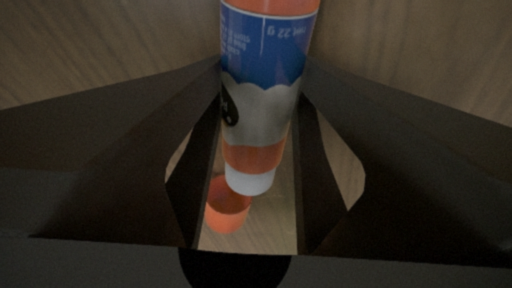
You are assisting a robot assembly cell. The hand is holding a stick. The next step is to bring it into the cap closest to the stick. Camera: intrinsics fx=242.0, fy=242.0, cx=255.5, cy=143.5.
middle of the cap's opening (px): (229,192)
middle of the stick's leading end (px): (249,175)
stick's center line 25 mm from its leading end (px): (253,139)
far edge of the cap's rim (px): (233,175)
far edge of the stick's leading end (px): (252,157)
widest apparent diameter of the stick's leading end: 48 px
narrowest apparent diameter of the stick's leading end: 39 px
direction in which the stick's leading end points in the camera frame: [-0.09, 0.70, 0.71]
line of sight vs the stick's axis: 37°
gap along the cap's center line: 21.7 mm
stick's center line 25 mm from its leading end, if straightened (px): (258,140)
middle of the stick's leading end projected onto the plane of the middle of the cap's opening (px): (243,198)
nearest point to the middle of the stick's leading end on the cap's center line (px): (233,169)
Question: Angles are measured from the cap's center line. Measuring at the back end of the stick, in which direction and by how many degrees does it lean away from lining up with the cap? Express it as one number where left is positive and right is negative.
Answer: +5°
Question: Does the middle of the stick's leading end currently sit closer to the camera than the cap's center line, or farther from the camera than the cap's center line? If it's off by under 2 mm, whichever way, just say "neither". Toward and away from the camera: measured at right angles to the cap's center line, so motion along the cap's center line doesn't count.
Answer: neither
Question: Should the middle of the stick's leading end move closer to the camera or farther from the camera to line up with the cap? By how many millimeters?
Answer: 1.5 mm farther
